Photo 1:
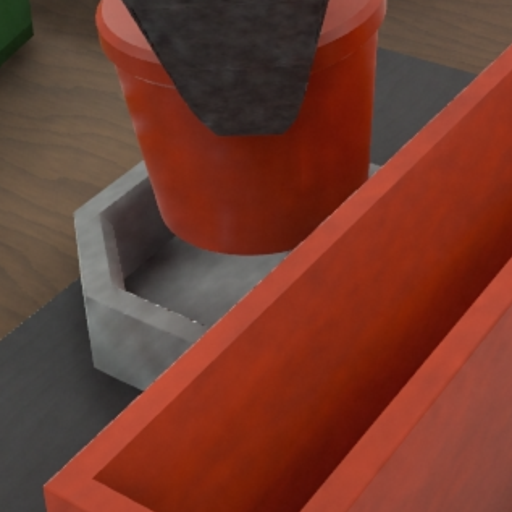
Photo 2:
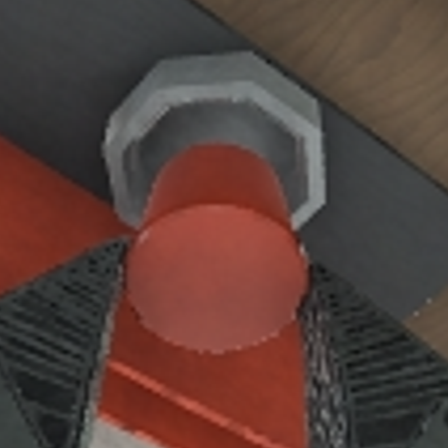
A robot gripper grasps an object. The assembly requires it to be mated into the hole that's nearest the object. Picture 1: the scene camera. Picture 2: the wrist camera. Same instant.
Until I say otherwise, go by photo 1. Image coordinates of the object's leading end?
(262, 193)

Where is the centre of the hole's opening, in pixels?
(251, 229)

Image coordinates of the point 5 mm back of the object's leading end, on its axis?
(259, 165)

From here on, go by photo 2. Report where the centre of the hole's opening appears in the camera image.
(216, 177)

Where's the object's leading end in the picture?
(217, 199)

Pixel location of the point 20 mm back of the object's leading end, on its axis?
(216, 247)

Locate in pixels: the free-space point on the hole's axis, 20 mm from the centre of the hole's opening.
(215, 229)

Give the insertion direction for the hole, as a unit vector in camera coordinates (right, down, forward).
[0.04, -0.55, 0.84]

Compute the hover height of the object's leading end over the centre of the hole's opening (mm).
6.5

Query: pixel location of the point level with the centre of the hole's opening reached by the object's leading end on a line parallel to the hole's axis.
(217, 183)

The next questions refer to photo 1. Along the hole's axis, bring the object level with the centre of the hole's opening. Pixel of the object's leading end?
(262, 227)

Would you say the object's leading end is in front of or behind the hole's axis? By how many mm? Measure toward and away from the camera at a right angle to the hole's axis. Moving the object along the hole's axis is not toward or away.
0.4 mm behind

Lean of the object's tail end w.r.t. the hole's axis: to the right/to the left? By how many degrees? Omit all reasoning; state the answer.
5° left

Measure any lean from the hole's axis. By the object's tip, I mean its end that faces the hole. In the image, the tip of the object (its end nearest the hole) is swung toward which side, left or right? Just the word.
right
